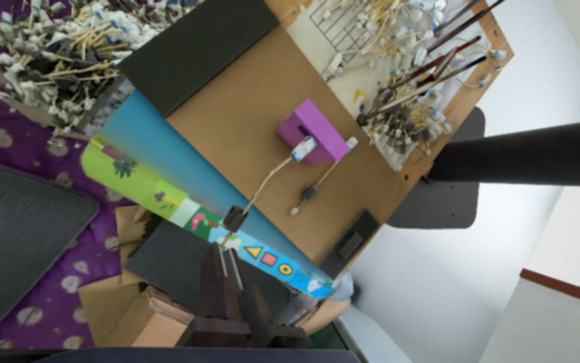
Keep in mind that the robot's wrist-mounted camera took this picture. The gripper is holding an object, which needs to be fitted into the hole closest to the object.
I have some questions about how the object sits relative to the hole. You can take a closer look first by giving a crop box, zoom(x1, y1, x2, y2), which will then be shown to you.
zoom(270, 80, 370, 180)
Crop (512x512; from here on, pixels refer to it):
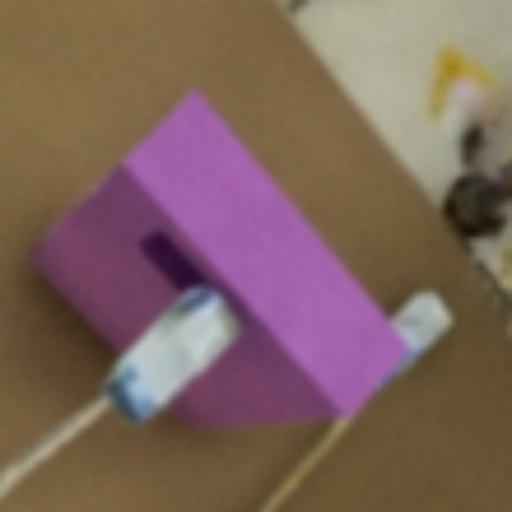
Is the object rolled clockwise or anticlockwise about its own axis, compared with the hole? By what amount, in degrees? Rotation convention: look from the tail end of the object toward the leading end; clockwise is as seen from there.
Unclear from this view: probably between 38.0° clockwise and 1.0° clockwise. A closer look or another angle would help.
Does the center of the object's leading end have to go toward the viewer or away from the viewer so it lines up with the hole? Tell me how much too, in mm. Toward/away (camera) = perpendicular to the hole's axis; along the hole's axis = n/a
Unclear from this view: somewhere between 0.0 mm and 11.0 mm away. I'd look again from closer, or from another side.
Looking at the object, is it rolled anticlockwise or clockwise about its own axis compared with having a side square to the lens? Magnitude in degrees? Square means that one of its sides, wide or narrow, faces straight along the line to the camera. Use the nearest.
Can't tell exactly from this view: somewhere between 46.0° clockwise and 9.0° clockwise. I'd look again from closer, or from another side.
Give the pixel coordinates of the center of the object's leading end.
(216, 307)
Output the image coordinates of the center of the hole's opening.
(177, 269)
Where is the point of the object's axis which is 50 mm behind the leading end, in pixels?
(50, 490)
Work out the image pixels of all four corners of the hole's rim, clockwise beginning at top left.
(135, 244), (160, 227), (220, 295), (191, 306)
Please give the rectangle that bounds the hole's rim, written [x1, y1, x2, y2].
[135, 227, 220, 306]
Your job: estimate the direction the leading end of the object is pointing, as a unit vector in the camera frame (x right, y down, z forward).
[0.66, -0.74, 0.16]
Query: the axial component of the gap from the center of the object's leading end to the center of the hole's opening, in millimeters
2.0 mm
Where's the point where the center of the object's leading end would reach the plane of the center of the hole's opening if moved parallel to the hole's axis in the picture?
(223, 300)
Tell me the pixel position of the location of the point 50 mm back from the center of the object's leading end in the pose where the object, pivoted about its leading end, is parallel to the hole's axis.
(48, 489)
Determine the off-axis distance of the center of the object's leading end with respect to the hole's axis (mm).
12.2 mm
